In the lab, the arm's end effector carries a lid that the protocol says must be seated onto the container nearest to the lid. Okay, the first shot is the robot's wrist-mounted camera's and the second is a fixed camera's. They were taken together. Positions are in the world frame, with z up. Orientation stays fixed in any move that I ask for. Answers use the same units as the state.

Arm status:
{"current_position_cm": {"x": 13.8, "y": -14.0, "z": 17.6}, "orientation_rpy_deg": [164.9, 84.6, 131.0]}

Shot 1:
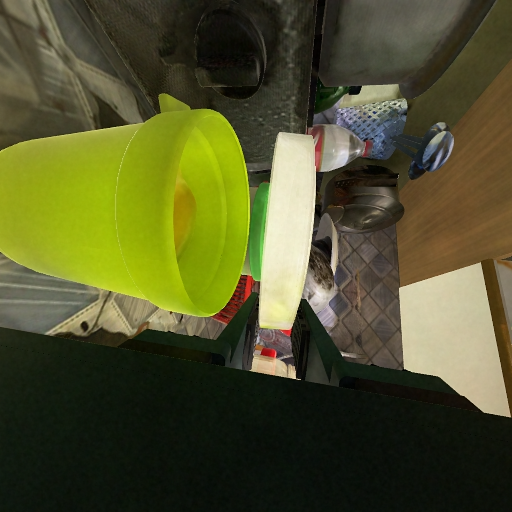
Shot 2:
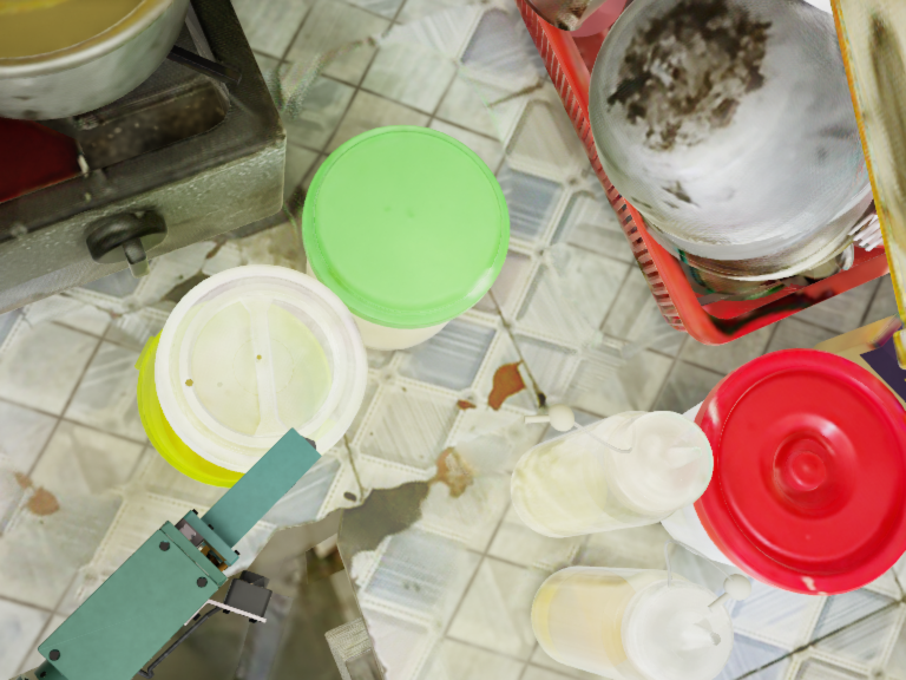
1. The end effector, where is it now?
{"x": 13.8, "y": -14.0, "z": 17.6}
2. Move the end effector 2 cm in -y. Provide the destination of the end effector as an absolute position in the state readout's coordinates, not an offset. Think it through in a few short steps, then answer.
Now at {"x": 13.8, "y": -14.0, "z": 17.6}
Move by {"x": 0.0, "y": -2.0, "z": 0.0}
x: 13.8 + 0.0 = 13.8
y: -14.0 - 2.0 = -16.0
z: 17.6 + 0.0 = 17.6
=> {"x": 13.8, "y": -16.0, "z": 17.6}
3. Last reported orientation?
[164.9, 84.6, 131.0]
